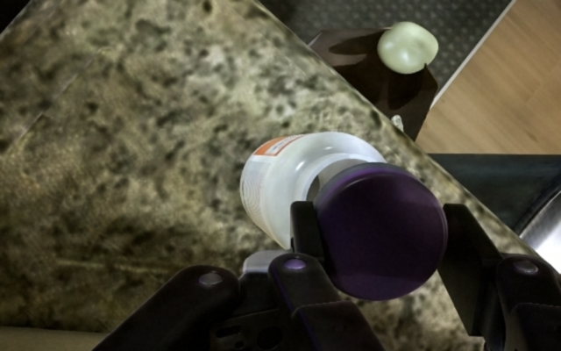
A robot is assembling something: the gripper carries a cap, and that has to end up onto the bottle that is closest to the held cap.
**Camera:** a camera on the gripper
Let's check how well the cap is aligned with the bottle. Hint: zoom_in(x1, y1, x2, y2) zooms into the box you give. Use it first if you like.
zoom_in(260, 60, 520, 320)
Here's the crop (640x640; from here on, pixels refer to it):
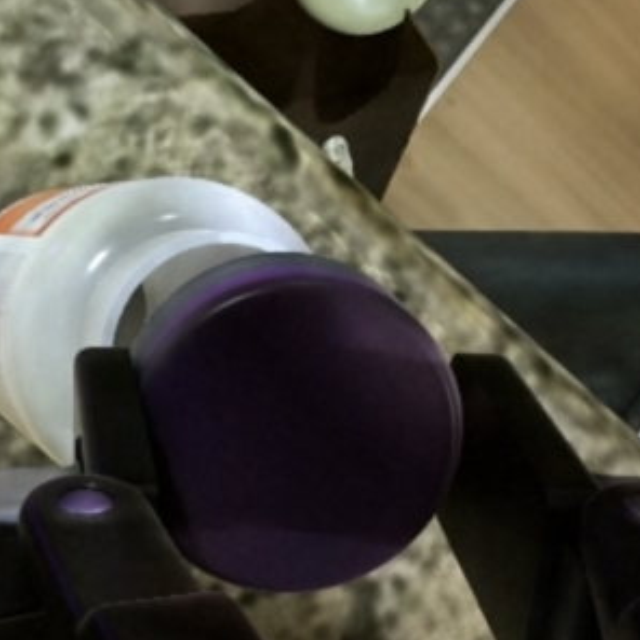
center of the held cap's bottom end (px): (275, 404)
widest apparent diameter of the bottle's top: 254 px
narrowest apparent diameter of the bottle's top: 242 px
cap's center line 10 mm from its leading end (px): (290, 431)
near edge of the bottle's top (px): (105, 318)
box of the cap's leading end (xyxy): [117, 250, 432, 550]
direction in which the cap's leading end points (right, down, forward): [-0.03, -0.24, 0.97]
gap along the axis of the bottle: 14 mm
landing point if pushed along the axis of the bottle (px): (240, 391)
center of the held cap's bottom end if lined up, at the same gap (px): (258, 368)
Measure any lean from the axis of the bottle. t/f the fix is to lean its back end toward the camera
false
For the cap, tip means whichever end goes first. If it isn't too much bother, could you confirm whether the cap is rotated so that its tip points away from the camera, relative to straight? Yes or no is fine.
Yes
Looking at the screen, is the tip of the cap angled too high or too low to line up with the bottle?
Too high
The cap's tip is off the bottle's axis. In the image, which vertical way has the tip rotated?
Up
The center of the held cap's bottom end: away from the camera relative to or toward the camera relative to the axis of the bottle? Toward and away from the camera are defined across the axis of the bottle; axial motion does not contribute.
away
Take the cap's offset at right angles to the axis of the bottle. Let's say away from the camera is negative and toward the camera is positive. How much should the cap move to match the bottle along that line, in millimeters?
+4 mm
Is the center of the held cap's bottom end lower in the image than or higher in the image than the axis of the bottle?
lower
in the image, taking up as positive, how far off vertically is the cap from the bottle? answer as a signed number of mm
-4 mm
